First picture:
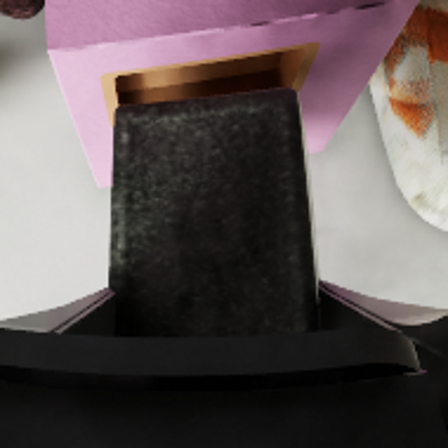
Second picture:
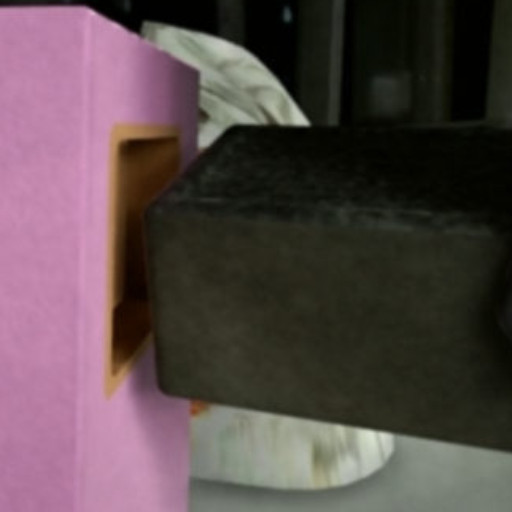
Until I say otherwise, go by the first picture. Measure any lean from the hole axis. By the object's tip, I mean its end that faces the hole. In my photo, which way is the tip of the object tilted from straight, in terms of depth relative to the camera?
Away from the camera
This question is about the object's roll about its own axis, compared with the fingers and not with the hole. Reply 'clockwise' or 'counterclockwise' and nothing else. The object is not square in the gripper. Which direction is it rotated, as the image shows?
counterclockwise
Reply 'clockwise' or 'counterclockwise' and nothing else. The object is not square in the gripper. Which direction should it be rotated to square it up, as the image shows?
clockwise
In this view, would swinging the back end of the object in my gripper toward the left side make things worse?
Yes
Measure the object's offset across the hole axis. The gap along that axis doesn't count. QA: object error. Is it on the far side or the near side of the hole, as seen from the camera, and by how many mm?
Far side, 0.7 mm
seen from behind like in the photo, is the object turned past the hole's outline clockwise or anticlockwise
anticlockwise
